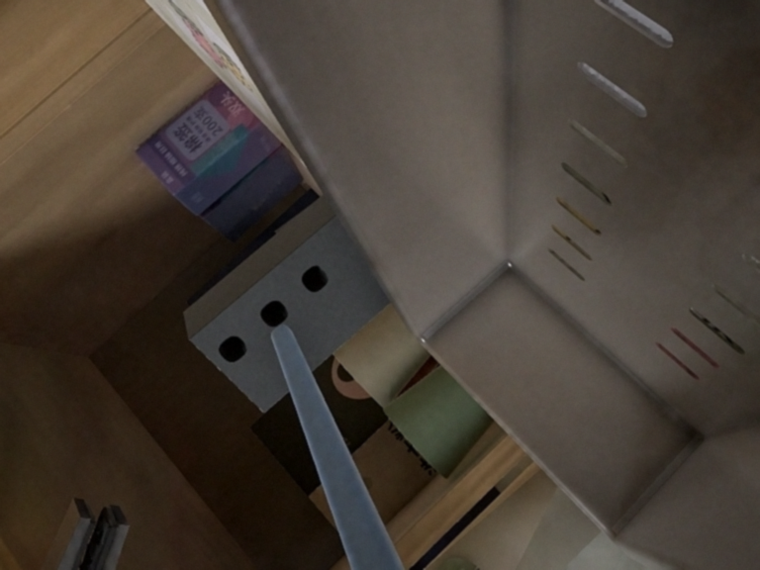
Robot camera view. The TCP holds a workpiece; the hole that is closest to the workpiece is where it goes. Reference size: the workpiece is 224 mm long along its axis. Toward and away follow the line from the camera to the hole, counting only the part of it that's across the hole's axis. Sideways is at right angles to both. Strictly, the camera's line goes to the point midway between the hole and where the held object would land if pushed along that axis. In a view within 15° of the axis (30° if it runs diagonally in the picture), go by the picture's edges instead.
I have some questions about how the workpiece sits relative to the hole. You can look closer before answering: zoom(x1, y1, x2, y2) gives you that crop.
zoom(190, 250, 340, 400)
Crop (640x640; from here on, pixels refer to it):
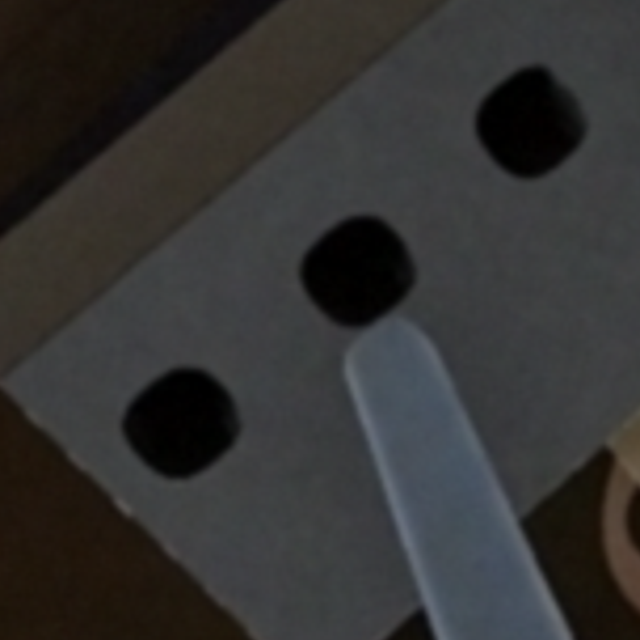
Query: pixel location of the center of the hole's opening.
[358, 272]
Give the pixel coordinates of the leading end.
[388, 354]
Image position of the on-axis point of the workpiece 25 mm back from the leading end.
[473, 564]
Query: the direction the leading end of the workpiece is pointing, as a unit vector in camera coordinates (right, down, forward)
[-0.31, -0.35, 0.89]
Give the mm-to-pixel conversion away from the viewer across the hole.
14.2
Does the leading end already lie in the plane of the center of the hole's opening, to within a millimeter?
No
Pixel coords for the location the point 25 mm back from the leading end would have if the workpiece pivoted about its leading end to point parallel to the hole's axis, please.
[488, 524]
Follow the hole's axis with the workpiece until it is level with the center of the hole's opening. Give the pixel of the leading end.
[315, 230]
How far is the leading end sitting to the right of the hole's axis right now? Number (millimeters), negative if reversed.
-1.0
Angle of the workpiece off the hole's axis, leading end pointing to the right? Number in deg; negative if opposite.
3.7
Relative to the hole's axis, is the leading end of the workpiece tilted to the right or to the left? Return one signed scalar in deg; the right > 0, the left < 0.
3.7
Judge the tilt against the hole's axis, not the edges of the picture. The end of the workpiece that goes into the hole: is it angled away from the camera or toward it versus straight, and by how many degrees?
Toward the camera, 3.4°
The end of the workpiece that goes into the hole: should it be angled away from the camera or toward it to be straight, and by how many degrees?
Away from the camera, 3.4°
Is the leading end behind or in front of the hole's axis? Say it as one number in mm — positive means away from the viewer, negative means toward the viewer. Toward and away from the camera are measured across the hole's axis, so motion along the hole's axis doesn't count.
-4.0
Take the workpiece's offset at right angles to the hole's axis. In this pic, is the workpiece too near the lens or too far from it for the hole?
Too near
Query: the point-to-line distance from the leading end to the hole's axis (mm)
4.2 mm
